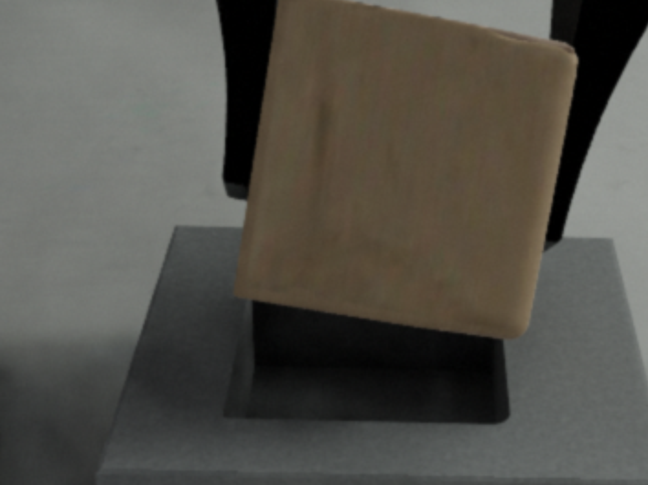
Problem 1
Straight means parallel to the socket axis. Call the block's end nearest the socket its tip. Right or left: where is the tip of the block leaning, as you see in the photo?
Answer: left
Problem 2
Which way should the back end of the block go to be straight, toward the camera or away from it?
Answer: Toward the camera, by 22°.
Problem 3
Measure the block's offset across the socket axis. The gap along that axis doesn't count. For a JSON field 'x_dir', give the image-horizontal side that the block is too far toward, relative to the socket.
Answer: right
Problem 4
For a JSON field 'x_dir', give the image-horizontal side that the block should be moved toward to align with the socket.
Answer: left
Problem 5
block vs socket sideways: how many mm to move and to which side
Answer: 1.2 mm, left
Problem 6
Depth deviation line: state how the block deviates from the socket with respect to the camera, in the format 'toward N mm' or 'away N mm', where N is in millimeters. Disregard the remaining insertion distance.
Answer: toward 3.8 mm
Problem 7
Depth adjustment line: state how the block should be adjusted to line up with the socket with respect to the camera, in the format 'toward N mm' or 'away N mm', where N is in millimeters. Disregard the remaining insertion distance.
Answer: away 3.8 mm
